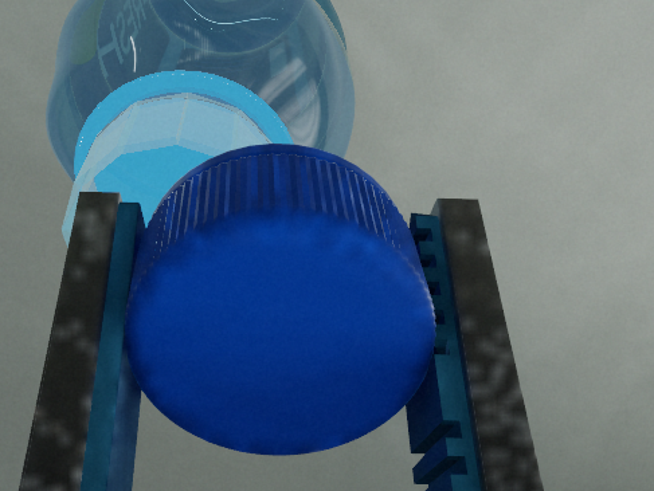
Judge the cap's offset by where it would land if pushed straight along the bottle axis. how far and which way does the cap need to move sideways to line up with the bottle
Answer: 16 mm left
